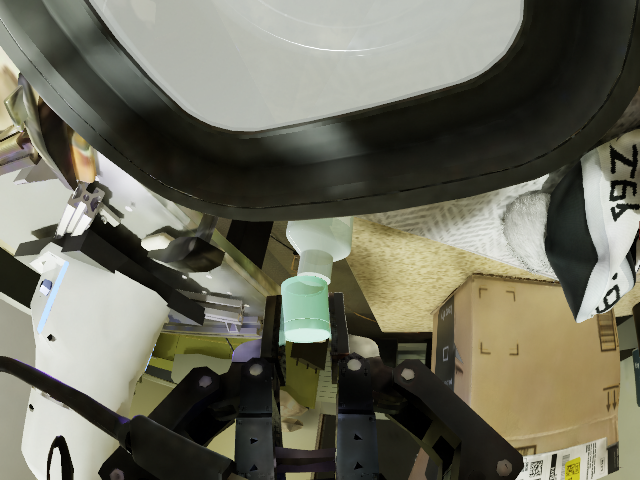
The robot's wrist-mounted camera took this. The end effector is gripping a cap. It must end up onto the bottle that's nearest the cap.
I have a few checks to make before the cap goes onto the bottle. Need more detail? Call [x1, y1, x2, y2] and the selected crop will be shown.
[240, 210, 370, 340]
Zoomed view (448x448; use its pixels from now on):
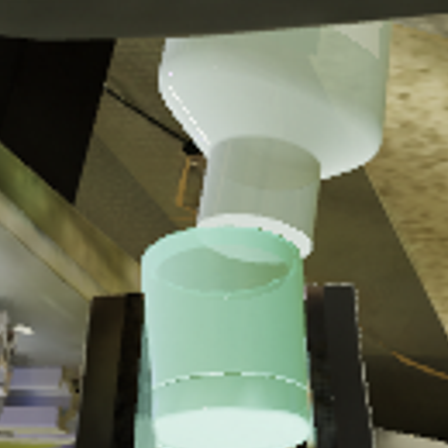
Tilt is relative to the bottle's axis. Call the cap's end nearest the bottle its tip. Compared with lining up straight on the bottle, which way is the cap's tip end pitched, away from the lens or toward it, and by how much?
Away from the lens, 4°
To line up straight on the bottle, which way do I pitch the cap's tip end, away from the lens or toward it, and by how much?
Toward the lens, 4°
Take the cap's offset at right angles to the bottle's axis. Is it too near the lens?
Yes
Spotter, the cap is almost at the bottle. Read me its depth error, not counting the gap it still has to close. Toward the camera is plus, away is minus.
+8 mm
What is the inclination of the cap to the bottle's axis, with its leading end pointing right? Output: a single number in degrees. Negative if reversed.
-10
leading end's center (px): (221, 261)
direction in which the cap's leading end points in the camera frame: [-0.05, -0.83, 0.55]
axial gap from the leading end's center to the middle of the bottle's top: 8 mm
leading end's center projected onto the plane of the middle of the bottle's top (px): (229, 213)
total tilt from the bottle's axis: 11°
